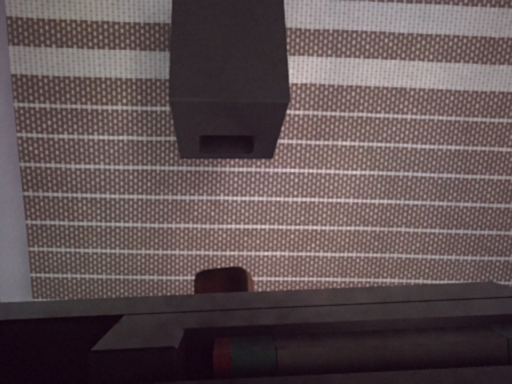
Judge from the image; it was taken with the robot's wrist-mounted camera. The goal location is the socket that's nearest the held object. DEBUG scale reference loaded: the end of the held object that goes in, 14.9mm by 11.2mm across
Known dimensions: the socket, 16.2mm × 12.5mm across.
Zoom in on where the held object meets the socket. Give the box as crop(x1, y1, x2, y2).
crop(80, 110, 330, 360)
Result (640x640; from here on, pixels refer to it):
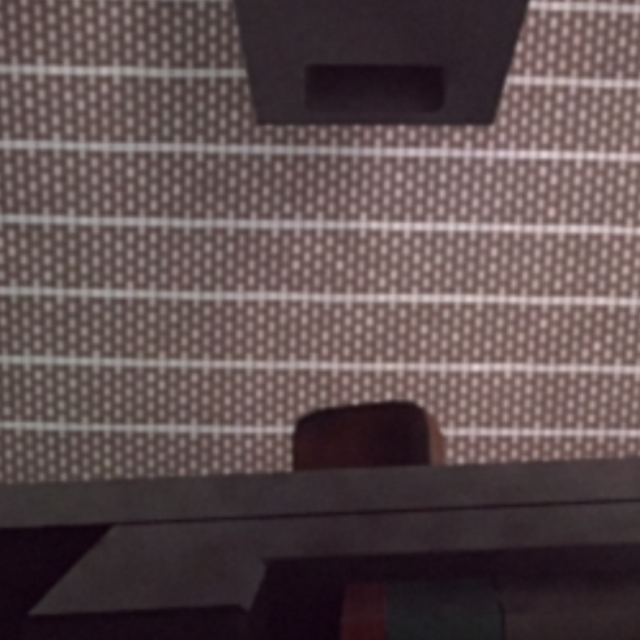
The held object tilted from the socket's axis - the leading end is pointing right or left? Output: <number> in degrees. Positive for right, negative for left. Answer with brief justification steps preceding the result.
Leading end at (368, 409)
10 mm back along its center line: (370, 503)
If it were straight, that would be at (369, 503)
The difference has a component of 1.5 px right
At about 9.48 px/mm, that's 1.5 / 9.48 = 0.2 mm
Its back end leans asin(0.2 / 10) = 1° that way, so its leading end points left
Final answer: -1
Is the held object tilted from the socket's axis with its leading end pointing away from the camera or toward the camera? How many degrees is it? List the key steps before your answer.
If it were straight, the held object would be seen about 81° from end-on
It's seen about 80° from end-on
Its back end leans 81 - 80 = 1° toward the camera, so its leading end points away from the camera
Final answer: away, 1°
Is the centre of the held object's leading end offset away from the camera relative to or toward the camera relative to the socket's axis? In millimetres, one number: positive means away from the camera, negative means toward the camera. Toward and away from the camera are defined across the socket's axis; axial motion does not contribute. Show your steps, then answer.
Leading end at (368, 409), socket at (374, 89)
Gap along the axis ≈ 34.2 mm
Pushed straight in, it lands at (366, 119)
Its miss has a component of 29.7 px away from the camera
Scale that way ≈ 3.6 px/mm
Offset = 29.7 / 3.6 = 8.2 mm
Final answer: 8.2
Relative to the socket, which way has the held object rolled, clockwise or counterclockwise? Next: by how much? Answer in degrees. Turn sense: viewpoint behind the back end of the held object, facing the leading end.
counterclockwise, 16°
